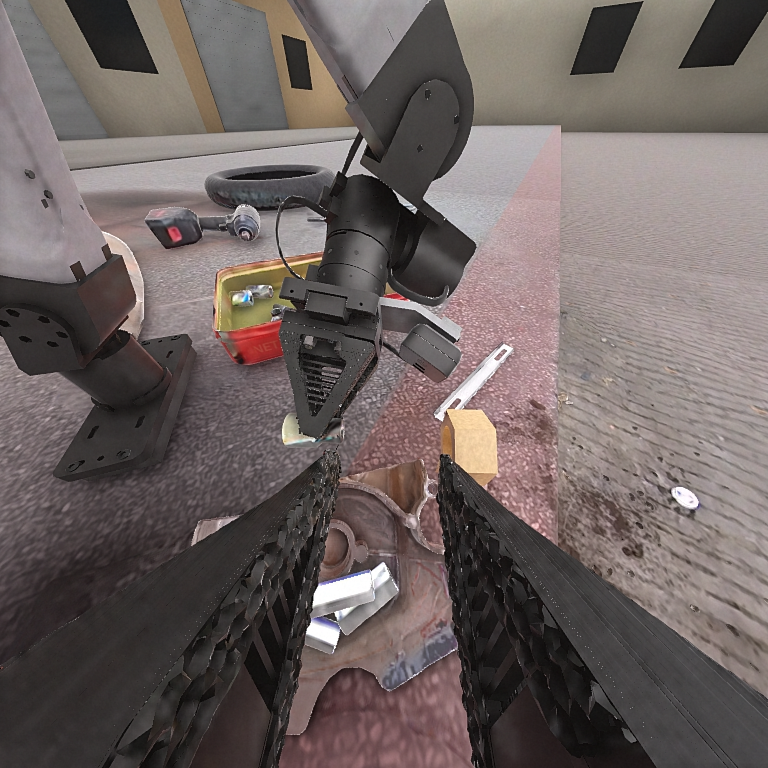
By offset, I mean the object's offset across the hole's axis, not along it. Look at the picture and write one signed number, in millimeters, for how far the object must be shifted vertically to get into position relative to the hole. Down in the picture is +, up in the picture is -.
+9.6 mm
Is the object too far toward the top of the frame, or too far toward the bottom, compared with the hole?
Too far toward the top
